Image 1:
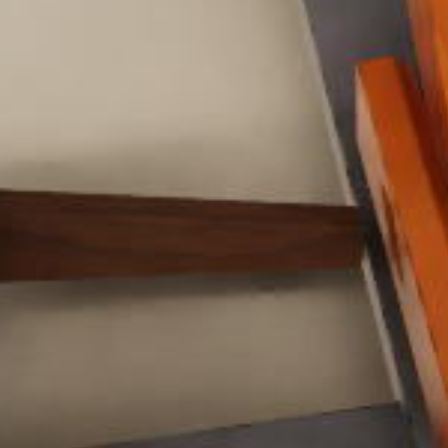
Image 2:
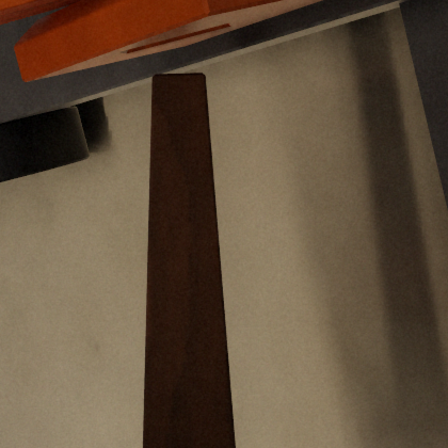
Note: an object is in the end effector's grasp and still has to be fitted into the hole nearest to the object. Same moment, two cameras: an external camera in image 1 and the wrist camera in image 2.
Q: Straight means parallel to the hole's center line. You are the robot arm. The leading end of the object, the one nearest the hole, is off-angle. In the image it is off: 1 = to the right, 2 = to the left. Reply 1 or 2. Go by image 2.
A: 1
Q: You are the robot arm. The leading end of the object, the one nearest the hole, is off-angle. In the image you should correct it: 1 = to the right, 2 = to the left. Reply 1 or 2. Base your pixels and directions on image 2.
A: 2
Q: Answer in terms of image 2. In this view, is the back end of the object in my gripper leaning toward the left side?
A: Yes
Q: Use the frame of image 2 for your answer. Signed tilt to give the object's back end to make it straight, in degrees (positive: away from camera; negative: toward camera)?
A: +1.6°
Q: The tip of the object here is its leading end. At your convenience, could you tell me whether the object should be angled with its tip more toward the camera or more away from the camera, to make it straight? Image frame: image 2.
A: Toward
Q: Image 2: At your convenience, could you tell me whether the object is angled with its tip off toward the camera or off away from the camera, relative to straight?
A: Away
